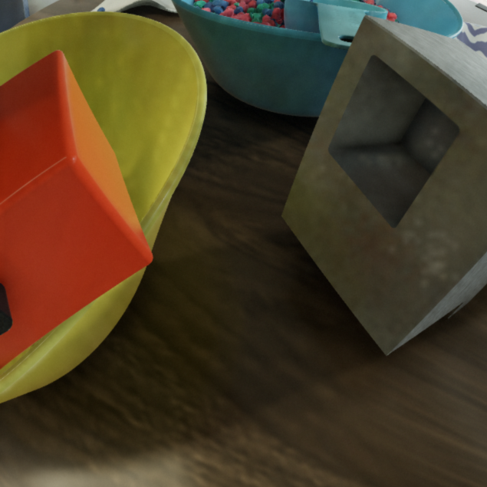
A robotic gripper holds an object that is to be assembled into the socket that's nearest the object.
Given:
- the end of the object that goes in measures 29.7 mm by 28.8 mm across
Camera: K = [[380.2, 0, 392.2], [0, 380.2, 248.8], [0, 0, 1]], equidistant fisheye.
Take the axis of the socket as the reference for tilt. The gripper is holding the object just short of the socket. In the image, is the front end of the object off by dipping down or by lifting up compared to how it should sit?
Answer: up
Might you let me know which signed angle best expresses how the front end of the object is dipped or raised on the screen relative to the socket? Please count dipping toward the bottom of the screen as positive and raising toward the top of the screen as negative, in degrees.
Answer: -17°
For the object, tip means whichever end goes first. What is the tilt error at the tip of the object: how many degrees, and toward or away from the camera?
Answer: 15° toward the camera
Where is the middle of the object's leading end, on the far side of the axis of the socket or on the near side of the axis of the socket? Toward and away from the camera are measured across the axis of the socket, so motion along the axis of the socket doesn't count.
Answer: Far side
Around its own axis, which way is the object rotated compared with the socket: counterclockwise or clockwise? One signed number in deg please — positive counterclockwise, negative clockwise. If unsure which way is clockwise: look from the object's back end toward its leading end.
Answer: -4
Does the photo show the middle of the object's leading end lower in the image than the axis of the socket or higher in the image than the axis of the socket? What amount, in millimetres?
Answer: Higher, 5.0 mm
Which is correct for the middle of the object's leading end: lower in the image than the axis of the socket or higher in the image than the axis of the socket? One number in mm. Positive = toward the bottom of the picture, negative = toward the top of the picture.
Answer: -5.0
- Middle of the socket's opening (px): [383, 141]
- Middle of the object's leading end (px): [101, 155]
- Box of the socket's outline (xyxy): [326, 53, 462, 230]
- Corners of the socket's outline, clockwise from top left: [372, 53], [462, 128], [394, 230], [326, 152]
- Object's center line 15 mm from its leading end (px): [30, 201]
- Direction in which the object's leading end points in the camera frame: [0.78, -0.49, 0.40]
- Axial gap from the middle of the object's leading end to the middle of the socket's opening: 60.1 mm
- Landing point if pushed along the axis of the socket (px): [364, 121]
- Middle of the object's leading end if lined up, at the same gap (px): [110, 186]
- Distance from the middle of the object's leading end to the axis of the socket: 7.6 mm
